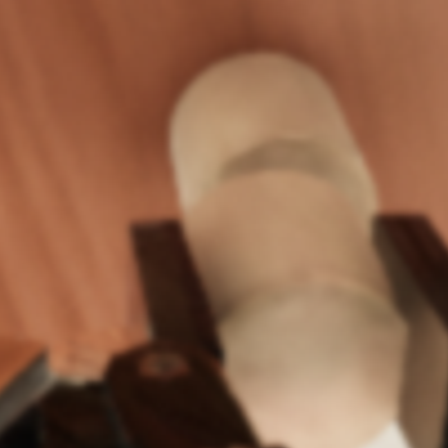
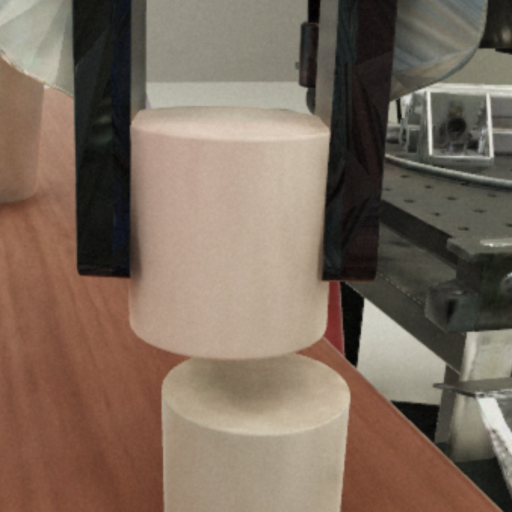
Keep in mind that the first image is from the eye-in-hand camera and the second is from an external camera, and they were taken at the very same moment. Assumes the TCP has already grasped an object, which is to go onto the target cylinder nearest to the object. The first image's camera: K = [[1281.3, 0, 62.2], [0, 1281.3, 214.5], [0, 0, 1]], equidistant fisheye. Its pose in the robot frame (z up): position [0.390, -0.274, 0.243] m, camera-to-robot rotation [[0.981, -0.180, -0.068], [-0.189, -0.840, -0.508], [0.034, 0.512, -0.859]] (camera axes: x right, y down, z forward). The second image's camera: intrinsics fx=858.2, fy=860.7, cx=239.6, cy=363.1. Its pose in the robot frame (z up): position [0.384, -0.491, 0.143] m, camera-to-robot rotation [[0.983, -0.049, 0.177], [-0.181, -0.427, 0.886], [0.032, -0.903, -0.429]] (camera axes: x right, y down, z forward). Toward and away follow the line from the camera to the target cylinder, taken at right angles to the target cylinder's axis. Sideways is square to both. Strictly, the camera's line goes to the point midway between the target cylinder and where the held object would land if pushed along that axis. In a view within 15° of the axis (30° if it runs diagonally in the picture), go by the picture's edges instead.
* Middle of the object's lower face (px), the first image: (266, 259)
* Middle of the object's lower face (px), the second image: (228, 323)
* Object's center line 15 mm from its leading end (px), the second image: (231, 223)
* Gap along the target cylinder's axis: 10.0 mm
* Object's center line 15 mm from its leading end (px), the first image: (286, 318)
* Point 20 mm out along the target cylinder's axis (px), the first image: (311, 300)
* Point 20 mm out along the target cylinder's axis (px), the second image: (261, 260)
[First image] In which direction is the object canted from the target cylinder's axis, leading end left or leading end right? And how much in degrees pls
1° left
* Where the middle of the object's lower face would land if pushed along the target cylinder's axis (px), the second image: (226, 383)
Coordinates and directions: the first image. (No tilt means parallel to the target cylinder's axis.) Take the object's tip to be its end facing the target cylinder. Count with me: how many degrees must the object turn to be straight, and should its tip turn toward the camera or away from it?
2 degrees, toward the camera.
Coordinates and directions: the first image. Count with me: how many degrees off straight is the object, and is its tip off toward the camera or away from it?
2 degrees, away from the camera.
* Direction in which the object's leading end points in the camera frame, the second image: [-0.03, 0.92, 0.40]
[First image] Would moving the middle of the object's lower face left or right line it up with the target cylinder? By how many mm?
4.1 mm right
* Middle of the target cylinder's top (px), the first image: (284, 223)
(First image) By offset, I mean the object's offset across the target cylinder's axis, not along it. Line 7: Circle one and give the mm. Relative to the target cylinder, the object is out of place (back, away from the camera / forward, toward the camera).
Forward, toward the camera, 1.7 mm
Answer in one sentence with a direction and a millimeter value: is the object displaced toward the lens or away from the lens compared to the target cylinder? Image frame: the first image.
It is displaced 1.7 mm toward the lens.
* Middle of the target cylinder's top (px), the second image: (255, 385)
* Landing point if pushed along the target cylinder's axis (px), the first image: (255, 223)
